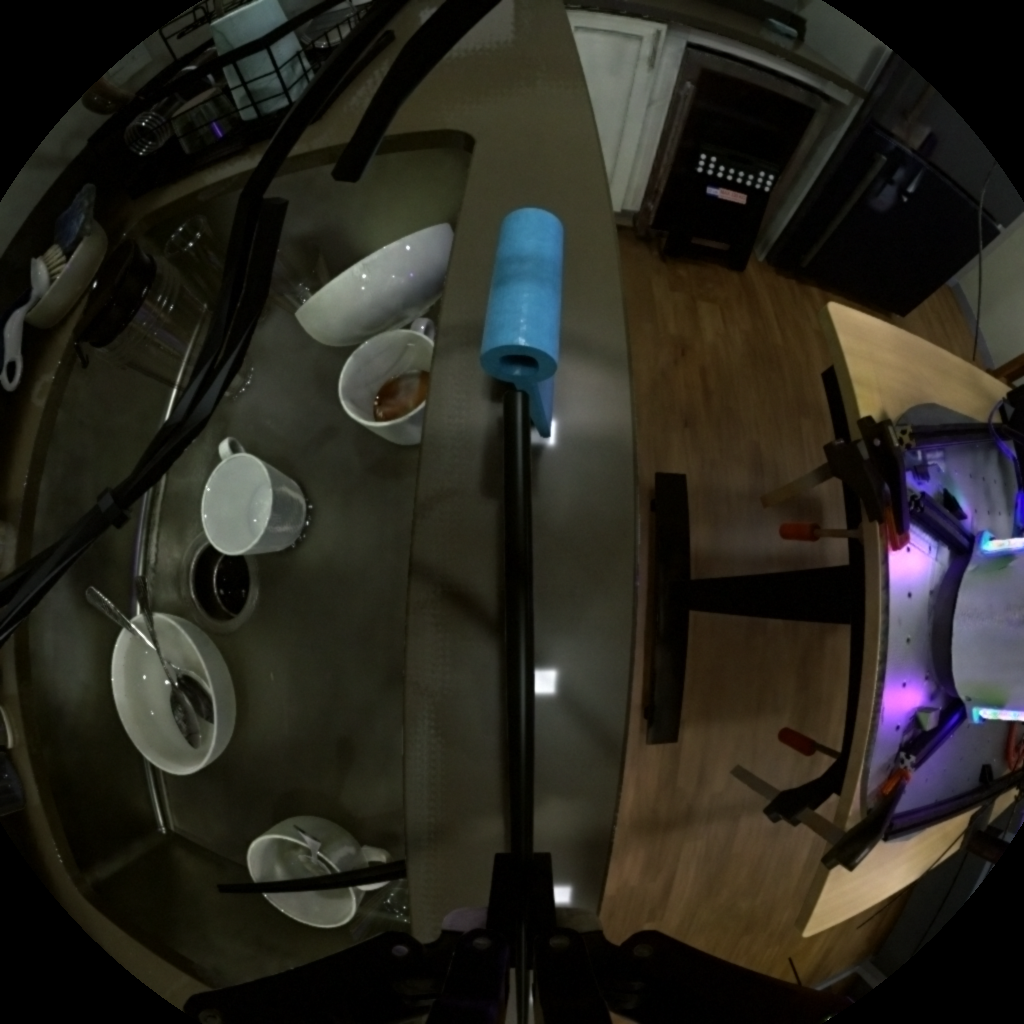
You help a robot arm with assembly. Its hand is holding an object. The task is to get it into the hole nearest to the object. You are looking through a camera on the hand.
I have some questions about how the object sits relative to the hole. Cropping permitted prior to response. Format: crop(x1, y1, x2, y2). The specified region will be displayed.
crop(450, 340, 600, 490)
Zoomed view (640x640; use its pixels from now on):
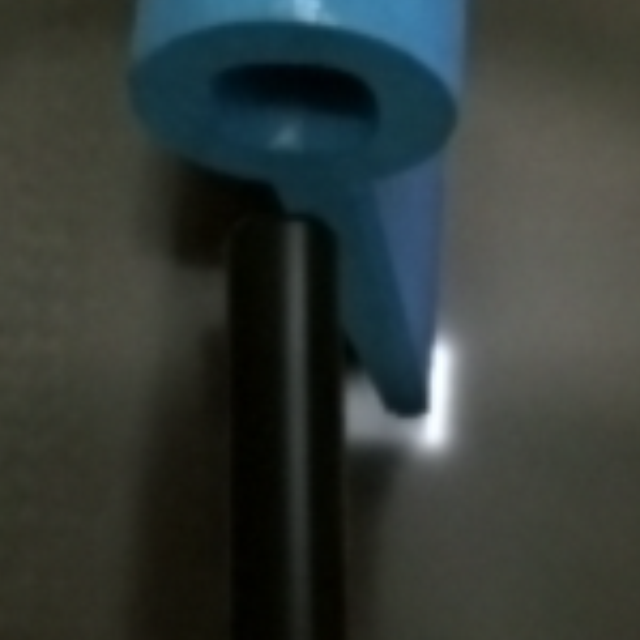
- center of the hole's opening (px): (292, 109)
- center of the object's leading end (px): (282, 229)
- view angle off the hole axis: 59 degrees
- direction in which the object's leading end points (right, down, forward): [-0.01, -0.98, 0.18]
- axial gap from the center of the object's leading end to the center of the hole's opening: 7 mm
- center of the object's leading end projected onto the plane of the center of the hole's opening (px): (291, 140)
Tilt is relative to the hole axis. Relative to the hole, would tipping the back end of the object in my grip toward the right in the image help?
No
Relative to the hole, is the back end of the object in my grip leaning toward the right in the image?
Yes
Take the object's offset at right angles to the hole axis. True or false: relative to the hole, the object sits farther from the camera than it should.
True
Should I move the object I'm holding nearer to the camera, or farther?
I should move it nearer.
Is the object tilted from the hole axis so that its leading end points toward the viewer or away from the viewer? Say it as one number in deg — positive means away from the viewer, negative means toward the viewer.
1
